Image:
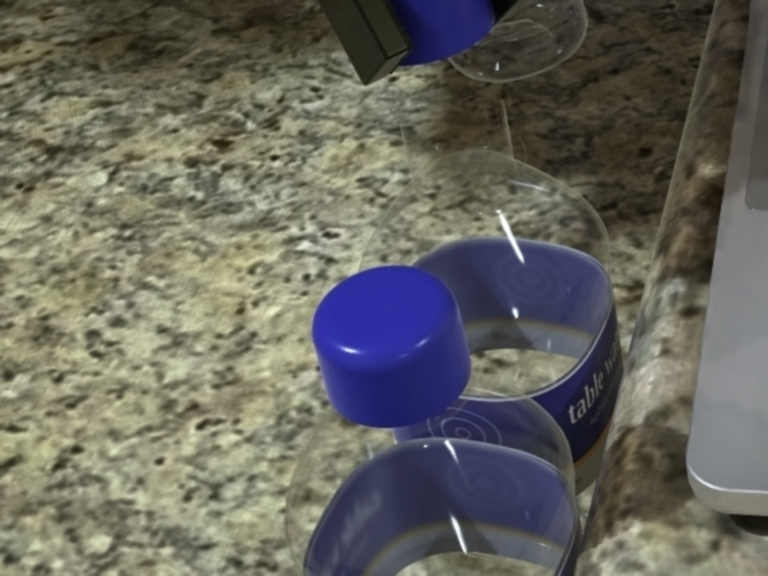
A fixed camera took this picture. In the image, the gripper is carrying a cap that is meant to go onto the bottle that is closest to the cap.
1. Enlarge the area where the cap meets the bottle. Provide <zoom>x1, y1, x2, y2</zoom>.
<zoom>350, 0, 570, 220</zoom>
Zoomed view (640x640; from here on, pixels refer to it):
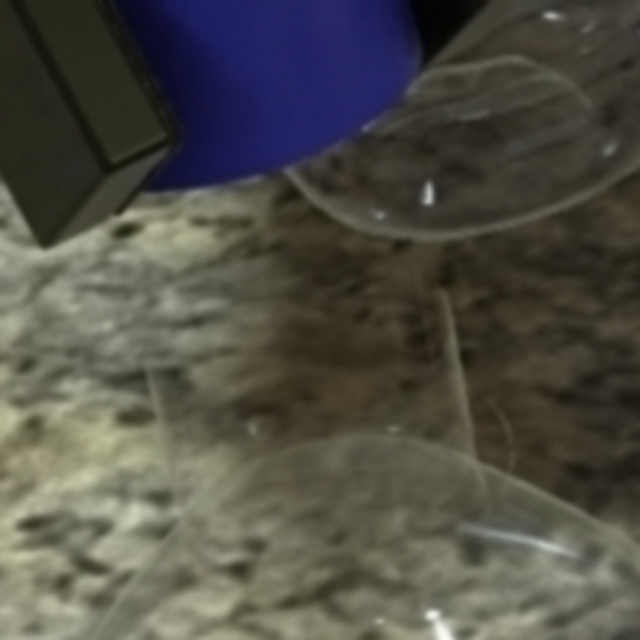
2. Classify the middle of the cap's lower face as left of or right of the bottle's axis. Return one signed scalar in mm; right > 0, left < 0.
-1.6
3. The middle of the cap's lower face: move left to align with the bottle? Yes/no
no
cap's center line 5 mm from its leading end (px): (216,42)
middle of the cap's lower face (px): (230,98)
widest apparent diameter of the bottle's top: 311 px
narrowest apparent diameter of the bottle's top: 178 px
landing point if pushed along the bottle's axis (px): (273,314)
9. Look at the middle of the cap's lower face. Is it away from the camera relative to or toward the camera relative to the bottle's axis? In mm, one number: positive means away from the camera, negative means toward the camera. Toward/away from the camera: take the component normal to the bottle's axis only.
3.8
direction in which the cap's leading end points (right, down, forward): [0.24, 0.81, 0.54]
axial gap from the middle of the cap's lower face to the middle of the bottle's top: 21.3 mm
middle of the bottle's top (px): (298,336)
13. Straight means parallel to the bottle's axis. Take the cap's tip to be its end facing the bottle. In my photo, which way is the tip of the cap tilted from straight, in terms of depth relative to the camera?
Toward the camera
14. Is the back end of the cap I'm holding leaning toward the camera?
No.
